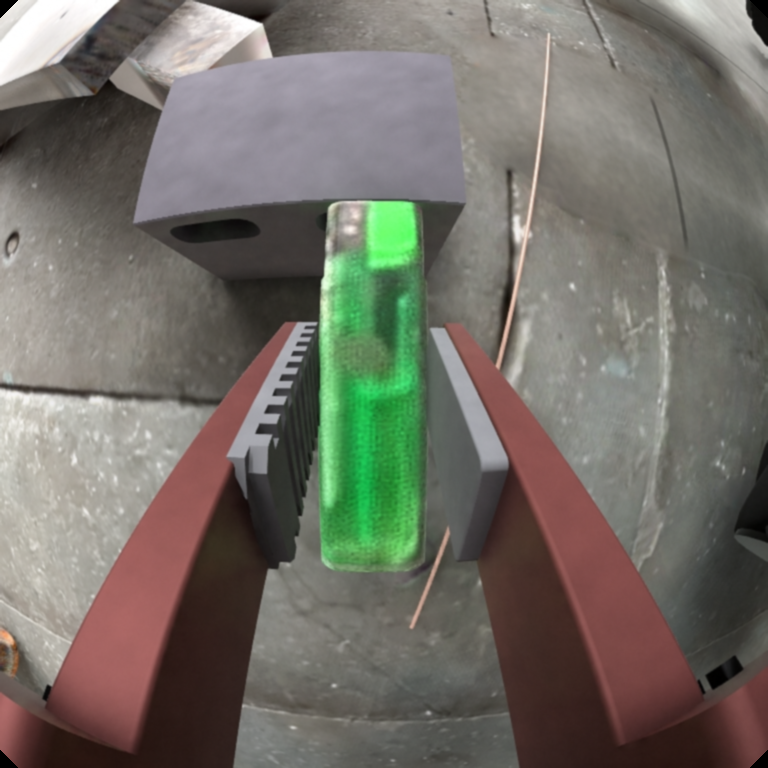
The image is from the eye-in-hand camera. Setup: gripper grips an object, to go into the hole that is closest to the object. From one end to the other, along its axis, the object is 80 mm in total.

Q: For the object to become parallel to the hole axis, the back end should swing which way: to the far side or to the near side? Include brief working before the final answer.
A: If it were straight, the object would be seen about 65° from end-on
It's seen about 61° from end-on
Its back end leans 65 - 61 = 4° to the near side, so its leading end points to the far side
So: far side
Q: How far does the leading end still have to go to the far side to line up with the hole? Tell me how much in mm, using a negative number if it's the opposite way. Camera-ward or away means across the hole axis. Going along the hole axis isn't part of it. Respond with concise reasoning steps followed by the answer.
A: Leading end at (374, 212), hole at (366, 222)
Gap along the axis ≈ 1.5 mm
Pushed straight in, it lands at (374, 206)
Its miss has a component of 16.3 px to the near side
Scale that way ≈ 1.65 px/mm
Offset = 16.3 / 1.65 = 9.9 mm
So: 9.9
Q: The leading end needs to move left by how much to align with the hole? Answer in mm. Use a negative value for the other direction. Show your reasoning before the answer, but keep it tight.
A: Leading end at (374, 212), hole at (366, 222)
Gap along the axis ≈ 1.5 mm
Pushed straight in, it lands at (374, 206)
Its miss has a component of 8.2 px right
Scale that way ≈ 4.07 px/mm
Offset = 8.2 / 4.07 = 2.0 mm
So: 2.0
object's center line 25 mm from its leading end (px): (373, 314)
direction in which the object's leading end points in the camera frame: [0.00, -1.00, 0.04]
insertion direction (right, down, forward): [0.00, -1.00, -0.03]
